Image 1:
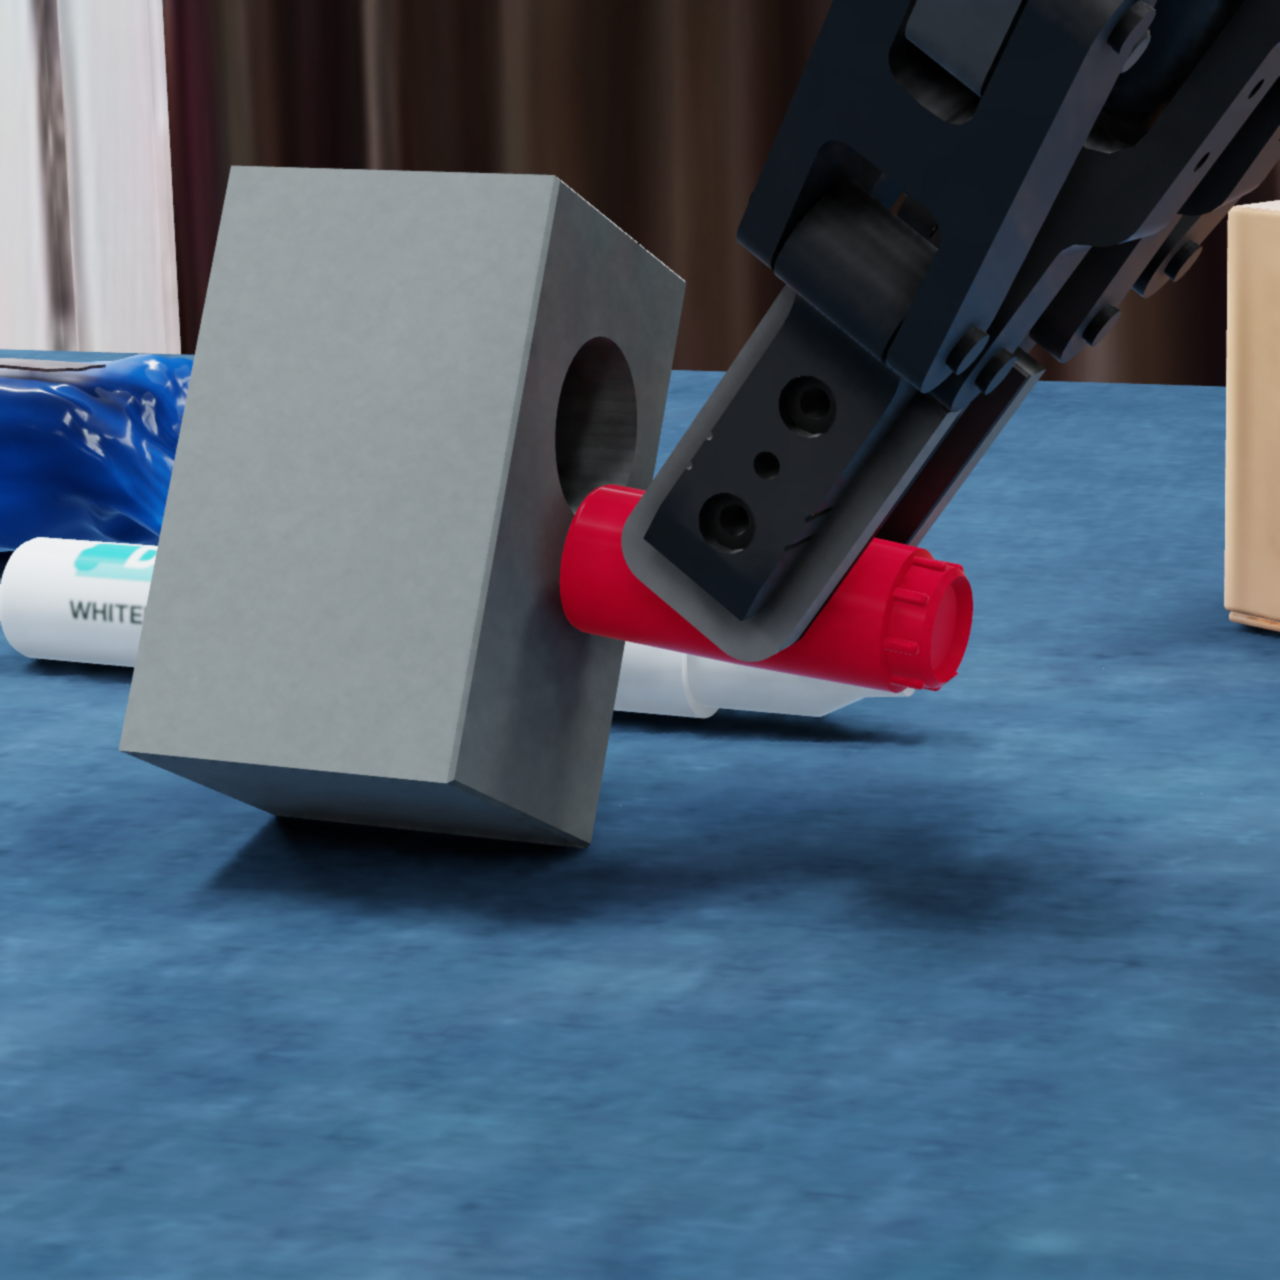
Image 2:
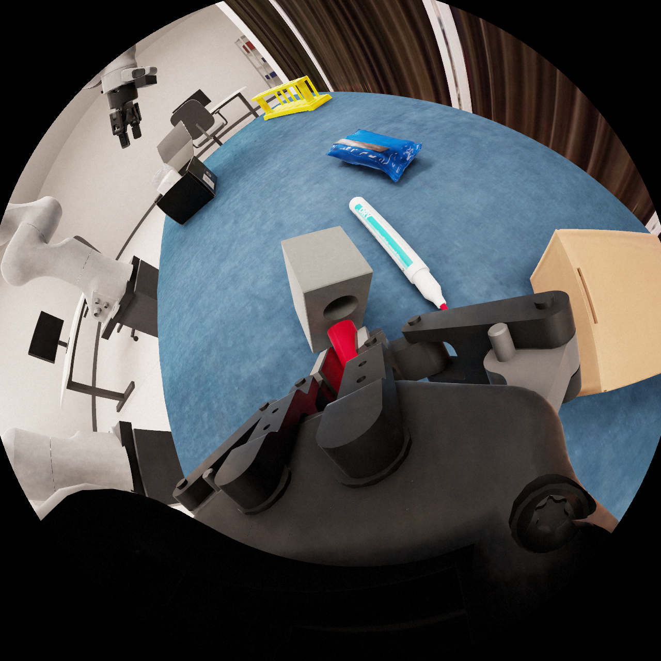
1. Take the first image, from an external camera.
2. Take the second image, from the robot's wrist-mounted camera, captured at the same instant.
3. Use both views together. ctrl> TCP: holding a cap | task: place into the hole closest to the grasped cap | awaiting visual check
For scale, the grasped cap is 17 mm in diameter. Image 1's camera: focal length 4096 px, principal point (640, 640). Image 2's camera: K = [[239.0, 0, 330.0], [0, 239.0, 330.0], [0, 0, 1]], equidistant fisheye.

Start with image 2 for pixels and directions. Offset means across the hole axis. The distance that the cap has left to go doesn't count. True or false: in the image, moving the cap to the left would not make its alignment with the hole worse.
False

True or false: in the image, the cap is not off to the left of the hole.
False

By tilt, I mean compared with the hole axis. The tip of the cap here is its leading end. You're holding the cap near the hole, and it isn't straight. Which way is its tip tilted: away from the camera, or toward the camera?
toward

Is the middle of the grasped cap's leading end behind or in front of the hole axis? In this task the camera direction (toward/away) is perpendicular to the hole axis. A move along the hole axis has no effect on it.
Behind

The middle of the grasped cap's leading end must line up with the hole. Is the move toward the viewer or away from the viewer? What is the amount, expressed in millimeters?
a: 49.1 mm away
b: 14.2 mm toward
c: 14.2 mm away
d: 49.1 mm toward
b
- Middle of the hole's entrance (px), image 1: (596, 430)
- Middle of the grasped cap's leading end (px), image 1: (593, 557)
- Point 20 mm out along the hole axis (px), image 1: (757, 439)
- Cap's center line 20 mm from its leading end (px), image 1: (753, 589)
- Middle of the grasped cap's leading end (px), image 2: (339, 327)
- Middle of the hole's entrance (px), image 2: (341, 308)
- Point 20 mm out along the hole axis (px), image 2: (356, 337)
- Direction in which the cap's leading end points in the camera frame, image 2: [-0.40, -0.84, 0.36]
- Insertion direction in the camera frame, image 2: [-0.38, -0.80, 0.46]
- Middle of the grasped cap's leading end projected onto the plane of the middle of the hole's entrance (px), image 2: (337, 323)
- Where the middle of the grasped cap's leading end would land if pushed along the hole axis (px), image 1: (569, 555)

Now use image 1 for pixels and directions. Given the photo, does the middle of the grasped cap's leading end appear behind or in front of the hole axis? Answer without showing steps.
In front

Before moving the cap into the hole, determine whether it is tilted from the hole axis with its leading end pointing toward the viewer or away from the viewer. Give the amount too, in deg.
0°
